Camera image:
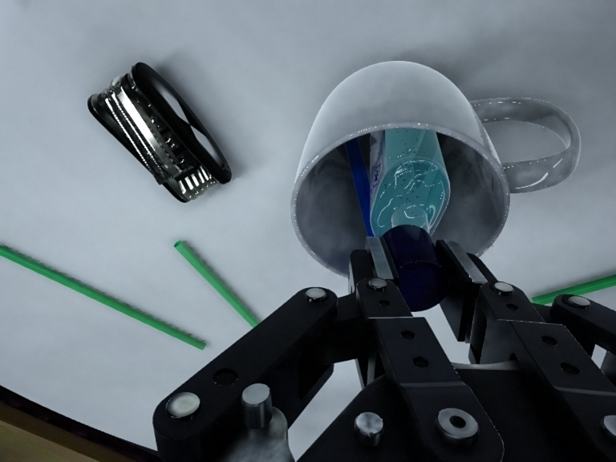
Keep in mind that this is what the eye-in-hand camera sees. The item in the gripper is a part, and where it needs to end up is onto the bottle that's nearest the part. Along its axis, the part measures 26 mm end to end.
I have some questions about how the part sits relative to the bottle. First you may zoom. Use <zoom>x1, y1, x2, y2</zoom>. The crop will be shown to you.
<zoom>330, 180, 490, 340</zoom>
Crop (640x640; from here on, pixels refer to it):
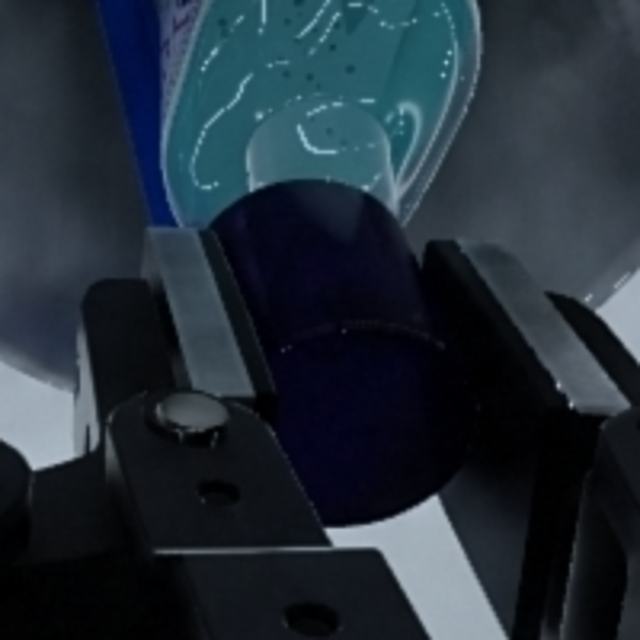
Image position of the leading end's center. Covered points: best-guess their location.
[298, 271]
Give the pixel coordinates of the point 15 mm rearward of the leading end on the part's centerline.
[325, 358]
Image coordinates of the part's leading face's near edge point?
[286, 178]
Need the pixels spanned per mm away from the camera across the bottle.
7.0
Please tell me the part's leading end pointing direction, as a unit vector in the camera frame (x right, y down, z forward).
[0.03, -0.51, 0.86]
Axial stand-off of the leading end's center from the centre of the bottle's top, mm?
17 mm
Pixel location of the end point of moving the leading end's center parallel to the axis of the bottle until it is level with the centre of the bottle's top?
[288, 162]
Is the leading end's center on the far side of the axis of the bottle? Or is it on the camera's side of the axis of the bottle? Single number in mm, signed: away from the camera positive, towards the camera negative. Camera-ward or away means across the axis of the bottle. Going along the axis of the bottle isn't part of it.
0
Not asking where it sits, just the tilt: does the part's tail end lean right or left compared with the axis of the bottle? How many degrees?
7° right
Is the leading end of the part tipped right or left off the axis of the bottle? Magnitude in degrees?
7° left
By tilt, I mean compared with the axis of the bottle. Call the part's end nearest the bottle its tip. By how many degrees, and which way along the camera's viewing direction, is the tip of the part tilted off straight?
10° away from the camera
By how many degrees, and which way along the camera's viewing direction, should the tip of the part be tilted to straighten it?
10° toward the camera
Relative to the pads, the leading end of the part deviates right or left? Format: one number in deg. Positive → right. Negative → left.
0
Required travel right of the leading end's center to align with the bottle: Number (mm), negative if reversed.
3
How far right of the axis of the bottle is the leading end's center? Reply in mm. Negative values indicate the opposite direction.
-3
